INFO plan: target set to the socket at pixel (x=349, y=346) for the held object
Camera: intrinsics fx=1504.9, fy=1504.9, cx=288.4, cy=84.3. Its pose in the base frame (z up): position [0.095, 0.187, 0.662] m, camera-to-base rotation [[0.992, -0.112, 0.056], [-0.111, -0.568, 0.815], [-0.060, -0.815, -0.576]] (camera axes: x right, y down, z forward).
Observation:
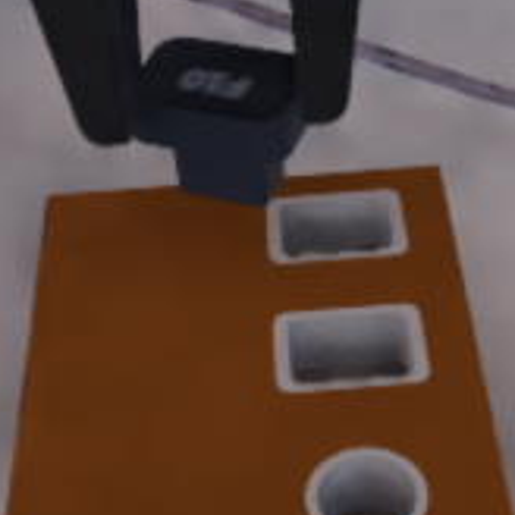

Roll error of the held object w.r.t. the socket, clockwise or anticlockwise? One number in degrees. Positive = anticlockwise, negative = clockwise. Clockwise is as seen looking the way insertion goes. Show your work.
Across its lower end, its midline runs from (188, 172) to (277, 189)
Matched to the socket, that would run from (184, 185) to (280, 176)
So it's rolled about 24° clockwise
So: -24

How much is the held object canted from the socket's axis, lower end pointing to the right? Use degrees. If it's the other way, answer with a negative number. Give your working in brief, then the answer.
Lower end at (232, 180)
10 mm back along its center line: (220, 91)
If it were straight, that would be at (223, 89)
The difference has a component of 2.5 px to the left
At about 11.7 px/mm, that's 2.5 / 11.7 = 0.2 mm
Its tail end leans asin(0.2 / 10) = 1° that way, so its lower end points to the right
So: 1

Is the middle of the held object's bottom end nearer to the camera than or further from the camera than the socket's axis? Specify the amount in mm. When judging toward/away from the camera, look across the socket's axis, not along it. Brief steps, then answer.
Lower end at (232, 180), socket at (349, 346)
Gap along the axis ≈ 20.4 mm
Pushed straight in, it lands at (249, 343)
Its miss has a component of 10.8 px further from the camera
Scale that way ≈ 7.41 px/mm
Offset = 10.8 / 7.41 = 1.5 mm
So: 1.5 mm further

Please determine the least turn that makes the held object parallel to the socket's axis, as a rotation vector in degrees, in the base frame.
[-1, 1, 0]

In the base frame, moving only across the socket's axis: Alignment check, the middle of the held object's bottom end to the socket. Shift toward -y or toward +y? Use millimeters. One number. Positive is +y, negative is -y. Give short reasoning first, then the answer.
Move to the right ≈ 9.6 mm, along [1.00, -0.06, 0.00]
Move further from the camera ≈ -1.5 mm, along [0.06, 1.00, 0.00]
y: 9.6 × -0.06 + -1.5 × 1.0 = -2.1 mm
So: -2.1

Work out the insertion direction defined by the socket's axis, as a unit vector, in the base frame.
[0.00, 0.00, -1.00]
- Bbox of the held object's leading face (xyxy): [176, 153, 288, 209]
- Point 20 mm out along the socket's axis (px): (341, 185)
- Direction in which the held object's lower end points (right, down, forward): [0.08, 0.80, 0.60]
